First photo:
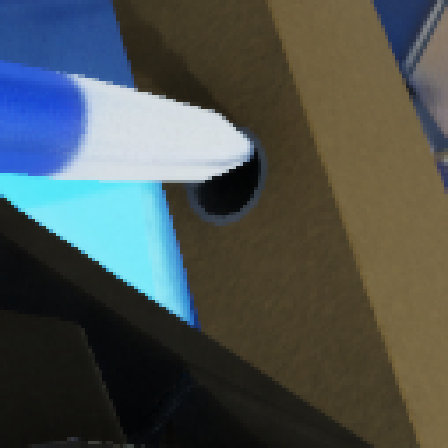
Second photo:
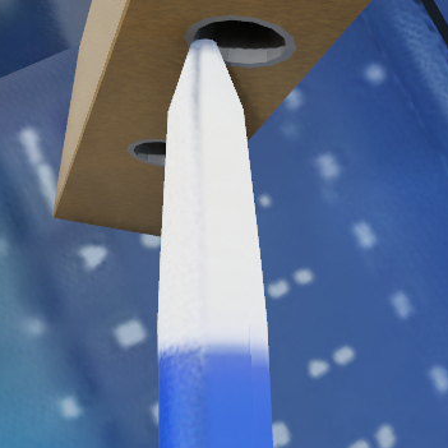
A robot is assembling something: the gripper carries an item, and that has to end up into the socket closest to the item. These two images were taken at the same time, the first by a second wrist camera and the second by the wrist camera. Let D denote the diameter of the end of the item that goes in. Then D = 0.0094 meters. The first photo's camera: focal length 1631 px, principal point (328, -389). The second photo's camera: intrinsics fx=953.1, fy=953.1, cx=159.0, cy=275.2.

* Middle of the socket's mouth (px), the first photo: (225, 174)
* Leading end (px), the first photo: (244, 150)
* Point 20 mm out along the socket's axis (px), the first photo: (136, 143)
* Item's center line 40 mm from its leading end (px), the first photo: (20, 119)
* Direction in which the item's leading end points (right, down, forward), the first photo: [0.59, 0.33, 0.74]
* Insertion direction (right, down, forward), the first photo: [0.49, 0.44, 0.75]
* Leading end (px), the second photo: (203, 45)
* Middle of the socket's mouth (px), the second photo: (239, 42)
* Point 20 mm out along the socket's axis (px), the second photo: (219, 210)
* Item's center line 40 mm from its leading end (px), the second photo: (214, 397)
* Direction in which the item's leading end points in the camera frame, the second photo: [-0.02, -0.97, 0.23]
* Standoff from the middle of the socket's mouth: 0.6 mm
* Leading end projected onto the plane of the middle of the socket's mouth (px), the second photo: (204, 40)
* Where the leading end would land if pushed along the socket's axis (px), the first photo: (247, 151)
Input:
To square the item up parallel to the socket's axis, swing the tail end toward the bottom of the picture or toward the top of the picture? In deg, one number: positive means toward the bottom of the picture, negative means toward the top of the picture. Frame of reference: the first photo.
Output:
-7
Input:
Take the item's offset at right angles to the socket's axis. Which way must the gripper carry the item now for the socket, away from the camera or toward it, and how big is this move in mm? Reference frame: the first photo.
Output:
Away from the camera, 2.1 mm.
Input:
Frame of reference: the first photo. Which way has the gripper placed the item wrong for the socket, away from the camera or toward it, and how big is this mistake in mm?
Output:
Toward the camera, 2.1 mm.
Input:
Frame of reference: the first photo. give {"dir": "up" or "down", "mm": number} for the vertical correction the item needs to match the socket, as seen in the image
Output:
{"dir": "down", "mm": 3.5}
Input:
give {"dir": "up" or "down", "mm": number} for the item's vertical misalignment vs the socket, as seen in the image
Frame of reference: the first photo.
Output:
{"dir": "up", "mm": 3.5}
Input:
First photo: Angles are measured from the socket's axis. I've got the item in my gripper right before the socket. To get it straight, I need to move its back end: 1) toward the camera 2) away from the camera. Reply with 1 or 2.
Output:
1
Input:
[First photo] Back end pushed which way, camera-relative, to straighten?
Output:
Toward the camera.
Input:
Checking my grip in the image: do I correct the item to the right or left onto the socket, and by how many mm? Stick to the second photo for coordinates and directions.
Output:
Right, 4.1 mm
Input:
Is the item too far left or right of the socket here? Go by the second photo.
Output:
left
